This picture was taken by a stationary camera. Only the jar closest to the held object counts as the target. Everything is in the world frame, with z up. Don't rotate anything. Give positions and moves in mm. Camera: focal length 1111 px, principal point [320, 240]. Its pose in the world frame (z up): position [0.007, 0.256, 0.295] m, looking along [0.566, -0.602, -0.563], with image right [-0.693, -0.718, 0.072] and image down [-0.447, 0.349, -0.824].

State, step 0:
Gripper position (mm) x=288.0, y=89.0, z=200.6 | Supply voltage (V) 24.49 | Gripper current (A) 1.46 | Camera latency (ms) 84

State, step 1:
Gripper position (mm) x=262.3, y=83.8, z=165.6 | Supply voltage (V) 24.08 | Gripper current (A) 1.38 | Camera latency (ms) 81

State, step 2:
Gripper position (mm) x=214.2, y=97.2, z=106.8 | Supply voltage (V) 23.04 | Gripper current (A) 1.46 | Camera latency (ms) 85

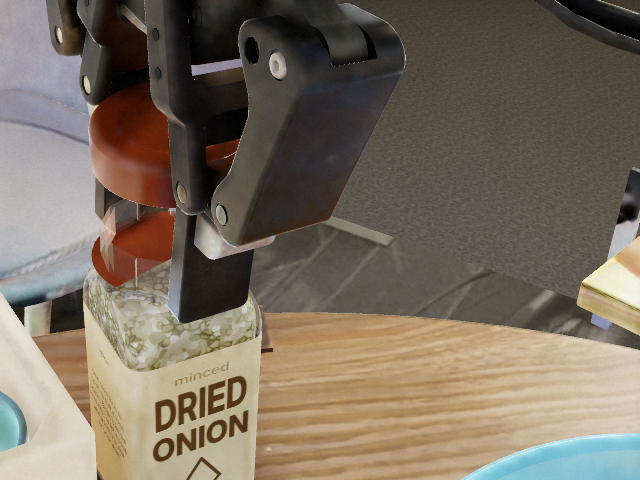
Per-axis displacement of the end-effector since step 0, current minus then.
x=-73.8, y=8.2, z=-93.8

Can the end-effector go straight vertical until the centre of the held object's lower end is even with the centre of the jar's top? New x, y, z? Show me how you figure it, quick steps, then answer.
Now at x=214.2, y=97.2, z=106.8
Move by x=0.0, y=0.0, z=-19.9
x: 214.2 + 0.0 = 214.2
y: 97.2 + 0.0 = 97.2
z: 106.8 - 19.9 = 86.9
Answer: x=214.2, y=97.2, z=86.9
